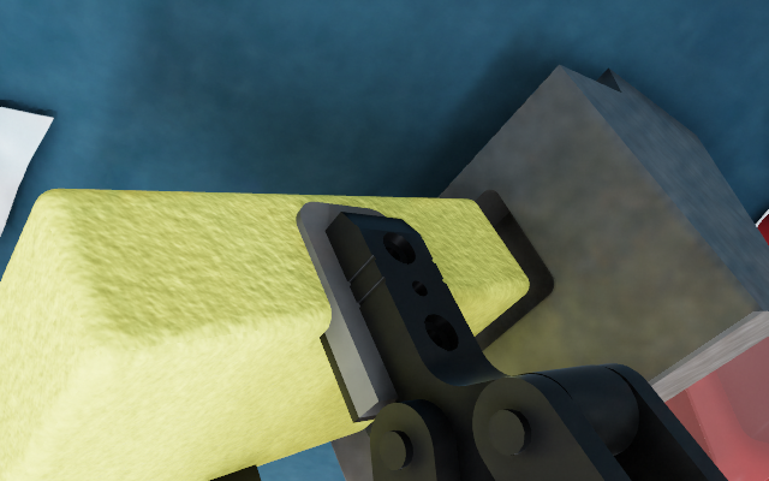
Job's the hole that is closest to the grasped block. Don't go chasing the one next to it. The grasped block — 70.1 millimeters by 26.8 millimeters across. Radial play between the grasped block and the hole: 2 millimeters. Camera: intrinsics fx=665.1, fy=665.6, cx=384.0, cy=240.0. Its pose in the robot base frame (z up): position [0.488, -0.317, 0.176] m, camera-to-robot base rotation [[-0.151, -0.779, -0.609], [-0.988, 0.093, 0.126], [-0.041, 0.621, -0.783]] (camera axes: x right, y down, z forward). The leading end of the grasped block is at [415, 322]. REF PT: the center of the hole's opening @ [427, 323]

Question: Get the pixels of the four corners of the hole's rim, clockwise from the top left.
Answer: [491, 183], [559, 286], [371, 444], [331, 350]

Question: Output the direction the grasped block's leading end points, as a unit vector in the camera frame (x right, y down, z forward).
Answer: [0.67, -0.03, 0.74]

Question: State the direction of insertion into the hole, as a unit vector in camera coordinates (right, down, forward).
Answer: [0.72, 0.06, 0.69]

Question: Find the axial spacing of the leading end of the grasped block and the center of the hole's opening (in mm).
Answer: 3.9

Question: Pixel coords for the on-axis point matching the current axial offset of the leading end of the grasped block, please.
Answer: [417, 323]

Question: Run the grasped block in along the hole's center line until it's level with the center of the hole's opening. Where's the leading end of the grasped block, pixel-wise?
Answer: [425, 322]

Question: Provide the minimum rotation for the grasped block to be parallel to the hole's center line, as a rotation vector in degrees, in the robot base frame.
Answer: [-4, 5, -1]

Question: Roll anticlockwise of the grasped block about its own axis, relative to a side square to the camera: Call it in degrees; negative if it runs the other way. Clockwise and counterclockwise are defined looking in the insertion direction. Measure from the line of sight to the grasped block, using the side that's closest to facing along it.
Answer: 25

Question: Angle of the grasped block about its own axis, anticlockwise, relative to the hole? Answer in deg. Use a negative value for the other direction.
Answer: -1

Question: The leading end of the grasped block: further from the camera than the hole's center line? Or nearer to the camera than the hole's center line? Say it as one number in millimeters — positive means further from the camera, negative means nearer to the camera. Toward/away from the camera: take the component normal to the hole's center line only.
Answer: 0.8

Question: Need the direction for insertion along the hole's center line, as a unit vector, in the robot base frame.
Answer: [-0.58, -0.61, -0.54]

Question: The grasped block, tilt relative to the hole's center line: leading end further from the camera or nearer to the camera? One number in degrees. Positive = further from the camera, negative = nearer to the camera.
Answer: 3

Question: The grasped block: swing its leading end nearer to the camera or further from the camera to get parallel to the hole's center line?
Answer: Nearer

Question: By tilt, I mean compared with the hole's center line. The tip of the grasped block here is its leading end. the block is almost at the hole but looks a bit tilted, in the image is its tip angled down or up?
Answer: its tip is angled up.

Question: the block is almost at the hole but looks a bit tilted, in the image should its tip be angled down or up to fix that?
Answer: its tip should be angled down.
